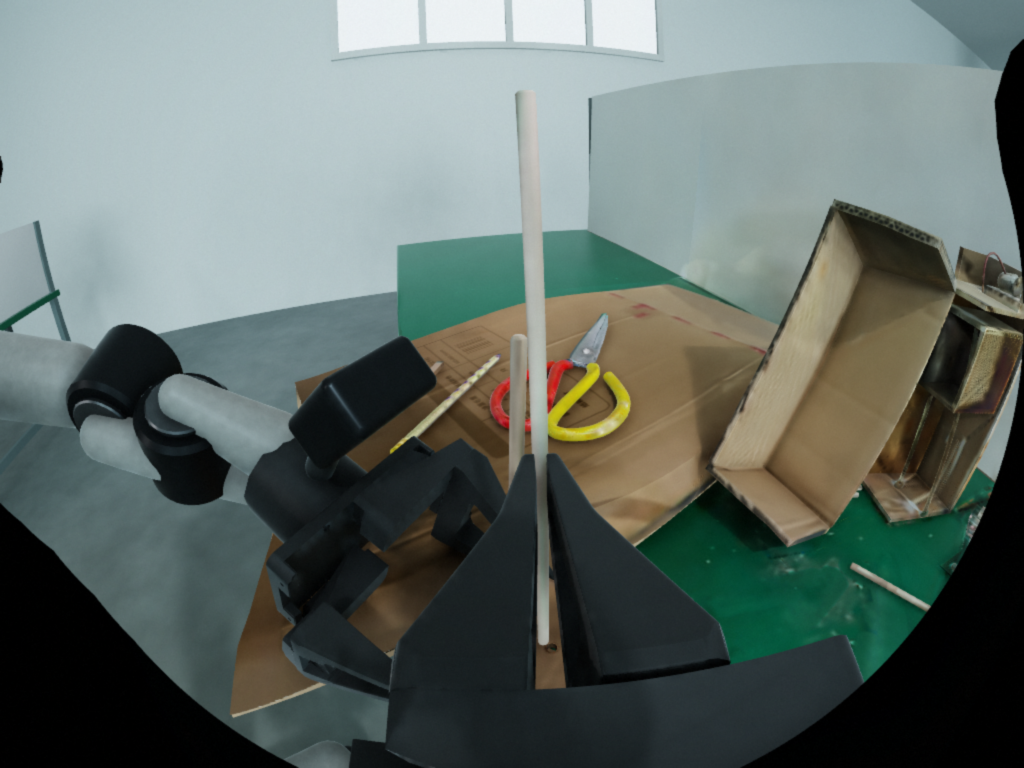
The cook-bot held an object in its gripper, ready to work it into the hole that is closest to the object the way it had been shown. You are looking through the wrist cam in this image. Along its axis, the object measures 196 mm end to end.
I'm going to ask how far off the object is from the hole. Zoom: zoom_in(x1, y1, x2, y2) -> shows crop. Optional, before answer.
zoom_in(480, 590, 580, 690)
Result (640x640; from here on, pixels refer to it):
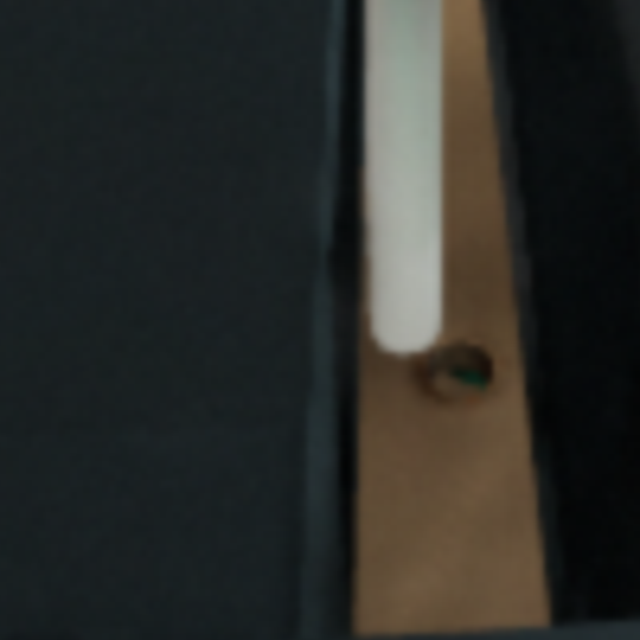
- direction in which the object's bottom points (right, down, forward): [0.05, 0.88, 0.48]

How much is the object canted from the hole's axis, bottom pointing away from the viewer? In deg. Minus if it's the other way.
0
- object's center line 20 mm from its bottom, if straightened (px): [410, 176]
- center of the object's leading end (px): [405, 329]
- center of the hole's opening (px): [460, 369]

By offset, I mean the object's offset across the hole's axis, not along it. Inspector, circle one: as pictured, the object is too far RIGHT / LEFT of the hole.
Left

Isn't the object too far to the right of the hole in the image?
No
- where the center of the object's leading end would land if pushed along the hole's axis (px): [405, 347]

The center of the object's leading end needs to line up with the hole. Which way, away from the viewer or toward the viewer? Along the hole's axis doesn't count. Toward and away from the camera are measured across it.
toward
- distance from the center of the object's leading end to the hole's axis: 4.2 mm
